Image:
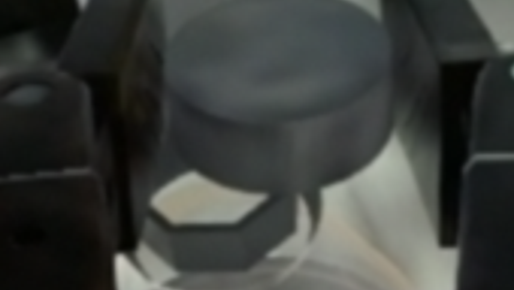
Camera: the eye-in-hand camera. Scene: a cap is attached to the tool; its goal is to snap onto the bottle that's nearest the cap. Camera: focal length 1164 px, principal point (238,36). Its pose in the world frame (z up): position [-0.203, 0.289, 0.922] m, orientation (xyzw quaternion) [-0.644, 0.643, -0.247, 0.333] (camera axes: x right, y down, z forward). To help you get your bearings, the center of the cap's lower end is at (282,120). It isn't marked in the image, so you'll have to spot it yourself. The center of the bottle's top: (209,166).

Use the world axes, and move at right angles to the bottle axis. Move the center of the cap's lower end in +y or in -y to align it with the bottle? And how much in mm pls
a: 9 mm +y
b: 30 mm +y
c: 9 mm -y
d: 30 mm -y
a
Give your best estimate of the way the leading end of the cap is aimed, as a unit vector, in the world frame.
[-0.11, 0.02, -0.99]
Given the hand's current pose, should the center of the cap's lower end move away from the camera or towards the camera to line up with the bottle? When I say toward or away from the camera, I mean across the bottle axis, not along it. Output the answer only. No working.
Towards
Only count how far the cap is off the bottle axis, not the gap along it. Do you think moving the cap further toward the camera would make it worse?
No
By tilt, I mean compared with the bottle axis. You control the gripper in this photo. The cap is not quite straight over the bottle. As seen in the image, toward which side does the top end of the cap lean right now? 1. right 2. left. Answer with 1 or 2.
1
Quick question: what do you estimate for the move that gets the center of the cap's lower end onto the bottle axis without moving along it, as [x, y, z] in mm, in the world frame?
[-4.1, 9.4, 0.0]
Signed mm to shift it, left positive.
10 mm
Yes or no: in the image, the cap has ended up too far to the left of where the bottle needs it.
No
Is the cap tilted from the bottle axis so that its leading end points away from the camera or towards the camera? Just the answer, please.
Towards
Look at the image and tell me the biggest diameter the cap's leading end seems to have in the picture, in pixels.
222 px
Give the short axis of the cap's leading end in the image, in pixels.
140 px
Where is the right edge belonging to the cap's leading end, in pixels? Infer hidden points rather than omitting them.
(391,106)
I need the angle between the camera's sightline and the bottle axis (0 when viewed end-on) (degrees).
43°
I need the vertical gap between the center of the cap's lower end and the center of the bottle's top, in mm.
4 mm
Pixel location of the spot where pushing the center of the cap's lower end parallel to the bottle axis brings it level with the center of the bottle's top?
(284,140)
